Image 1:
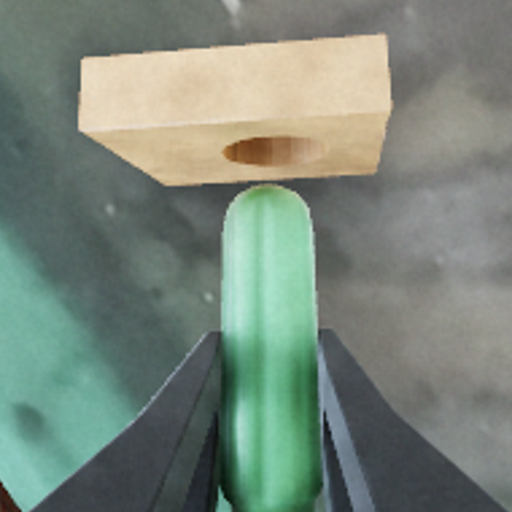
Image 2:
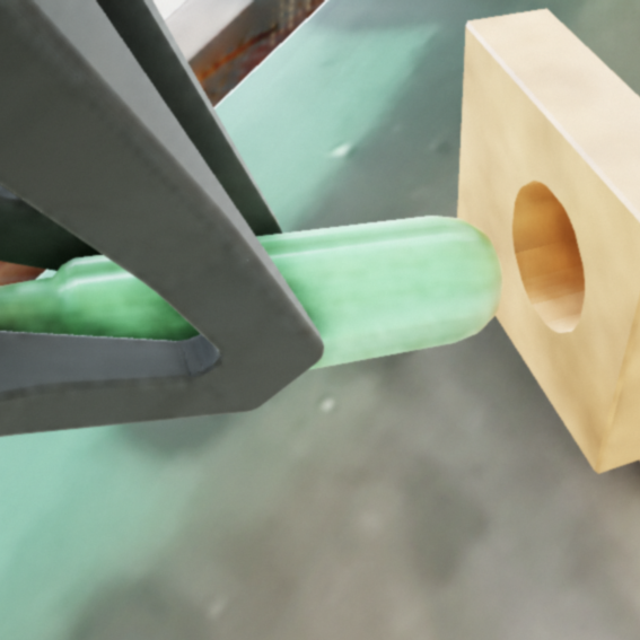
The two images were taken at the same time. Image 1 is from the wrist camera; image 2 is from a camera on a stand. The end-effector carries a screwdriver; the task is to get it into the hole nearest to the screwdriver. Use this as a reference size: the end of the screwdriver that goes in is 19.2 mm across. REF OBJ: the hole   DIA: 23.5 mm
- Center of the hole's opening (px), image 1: x=275, y=152
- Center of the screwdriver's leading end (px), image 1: x=267, y=189
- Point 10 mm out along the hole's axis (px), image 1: x=277, y=196
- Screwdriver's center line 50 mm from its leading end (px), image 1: x=271, y=434
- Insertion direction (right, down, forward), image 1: [-0.04, -0.98, 0.21]
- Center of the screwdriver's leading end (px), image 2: x=493, y=272
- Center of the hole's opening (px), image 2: x=546, y=258
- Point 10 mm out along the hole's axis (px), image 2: x=486, y=273
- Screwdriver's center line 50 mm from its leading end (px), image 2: x=156, y=323
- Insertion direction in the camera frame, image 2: [0.92, -0.26, 0.30]
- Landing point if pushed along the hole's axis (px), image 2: x=537, y=261
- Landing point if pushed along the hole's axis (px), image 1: x=266, y=156

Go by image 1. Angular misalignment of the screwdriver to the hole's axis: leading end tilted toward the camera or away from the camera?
Away

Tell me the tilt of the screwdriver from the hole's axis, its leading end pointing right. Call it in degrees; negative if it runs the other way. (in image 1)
+1

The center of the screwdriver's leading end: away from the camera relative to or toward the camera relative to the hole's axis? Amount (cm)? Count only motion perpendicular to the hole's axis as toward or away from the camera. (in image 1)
Away, 0.27 cm

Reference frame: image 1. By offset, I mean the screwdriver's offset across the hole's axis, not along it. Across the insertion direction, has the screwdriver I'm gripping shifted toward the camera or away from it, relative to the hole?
It has shifted away from the camera.

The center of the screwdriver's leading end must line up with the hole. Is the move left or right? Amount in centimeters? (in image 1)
Right, 0.20 cm

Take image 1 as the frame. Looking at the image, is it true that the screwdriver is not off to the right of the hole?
Yes

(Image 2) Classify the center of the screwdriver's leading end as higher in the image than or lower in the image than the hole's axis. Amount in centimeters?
Lower, 0.01 cm

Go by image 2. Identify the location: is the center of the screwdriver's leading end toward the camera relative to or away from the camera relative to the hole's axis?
Away

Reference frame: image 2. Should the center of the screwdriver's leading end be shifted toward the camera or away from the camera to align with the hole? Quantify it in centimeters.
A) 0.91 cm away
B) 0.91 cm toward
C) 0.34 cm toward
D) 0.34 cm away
C

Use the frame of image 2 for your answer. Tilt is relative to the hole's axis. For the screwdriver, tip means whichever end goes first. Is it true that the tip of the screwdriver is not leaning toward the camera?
Yes
